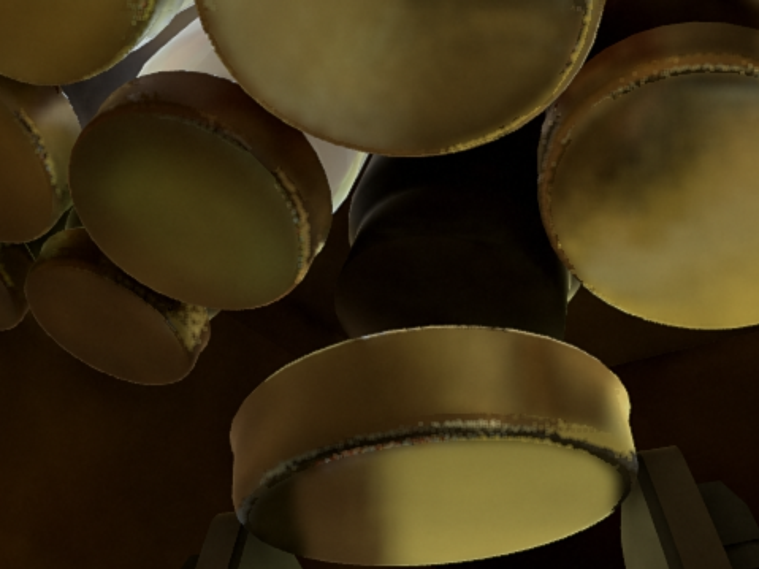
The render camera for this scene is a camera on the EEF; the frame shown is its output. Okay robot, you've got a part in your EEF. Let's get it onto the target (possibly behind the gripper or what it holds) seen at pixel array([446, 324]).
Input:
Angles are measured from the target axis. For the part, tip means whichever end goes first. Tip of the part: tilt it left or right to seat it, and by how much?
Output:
Right by 16.4°
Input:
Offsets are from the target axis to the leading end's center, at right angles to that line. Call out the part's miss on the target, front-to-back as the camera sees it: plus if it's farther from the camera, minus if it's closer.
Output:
-17.8 mm
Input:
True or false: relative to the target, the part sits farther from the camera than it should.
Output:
False
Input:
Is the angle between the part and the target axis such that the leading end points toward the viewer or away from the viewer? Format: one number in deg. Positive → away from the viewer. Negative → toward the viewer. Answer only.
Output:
-0.9
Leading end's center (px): [431, 441]
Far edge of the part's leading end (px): [413, 507]
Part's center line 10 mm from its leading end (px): [438, 514]
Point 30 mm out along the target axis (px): [410, 469]
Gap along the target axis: 0.0335 m
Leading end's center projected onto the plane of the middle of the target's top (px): [474, 260]
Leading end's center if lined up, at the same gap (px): [406, 489]
